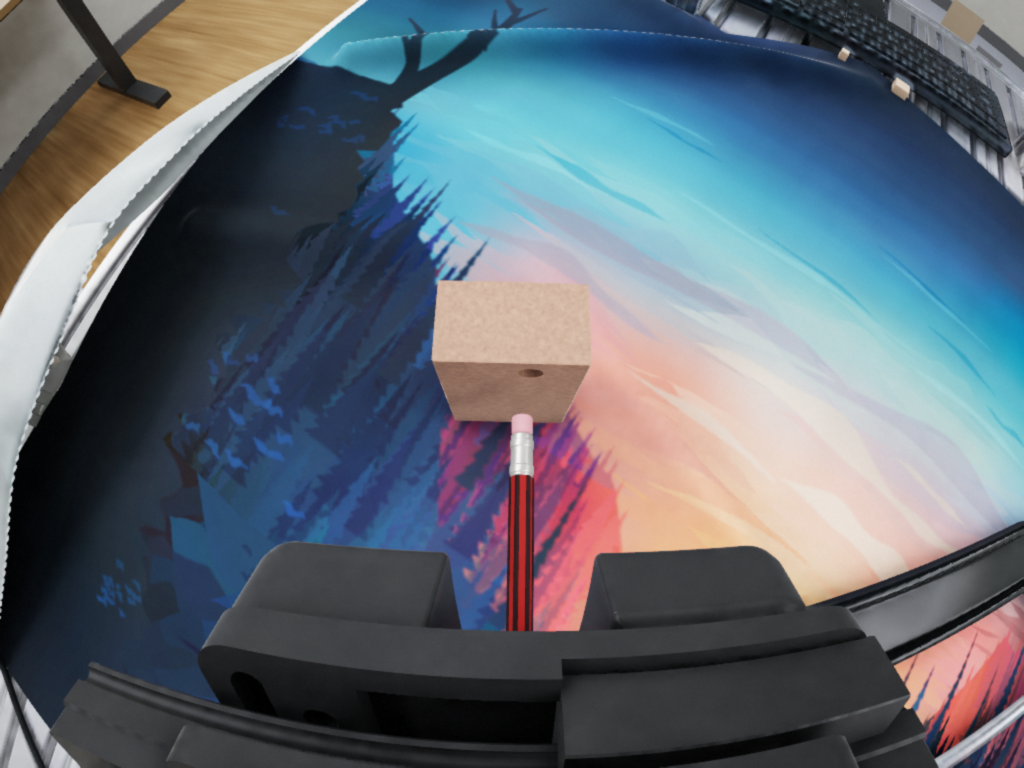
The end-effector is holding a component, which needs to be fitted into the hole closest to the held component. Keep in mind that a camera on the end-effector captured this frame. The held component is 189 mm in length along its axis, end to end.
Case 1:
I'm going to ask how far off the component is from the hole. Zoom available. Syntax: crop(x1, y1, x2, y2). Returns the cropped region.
crop(440, 340, 640, 540)
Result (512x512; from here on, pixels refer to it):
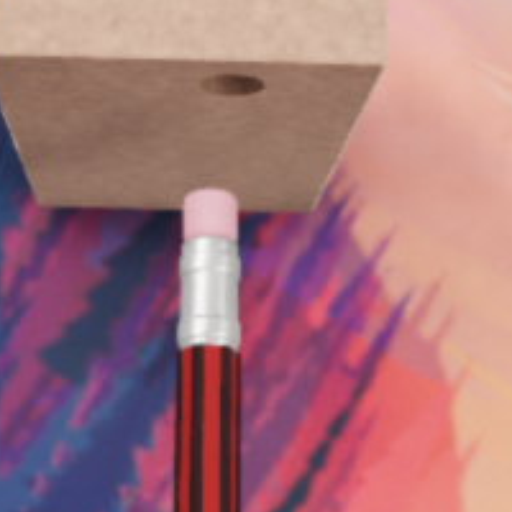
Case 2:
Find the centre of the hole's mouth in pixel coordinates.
(231, 85)
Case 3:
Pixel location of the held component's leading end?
(210, 196)
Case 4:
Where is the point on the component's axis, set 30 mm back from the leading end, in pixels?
(208, 412)
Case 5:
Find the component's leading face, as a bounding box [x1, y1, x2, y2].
[184, 186, 236, 206]
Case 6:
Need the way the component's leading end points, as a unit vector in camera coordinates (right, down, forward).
[0.02, -0.90, 0.44]
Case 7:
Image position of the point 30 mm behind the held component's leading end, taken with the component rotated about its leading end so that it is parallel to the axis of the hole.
(206, 417)
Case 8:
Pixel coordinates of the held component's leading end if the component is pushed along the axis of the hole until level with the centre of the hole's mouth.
(212, 89)
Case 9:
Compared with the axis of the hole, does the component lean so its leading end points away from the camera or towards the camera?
Away
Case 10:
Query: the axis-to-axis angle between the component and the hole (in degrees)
9 deg
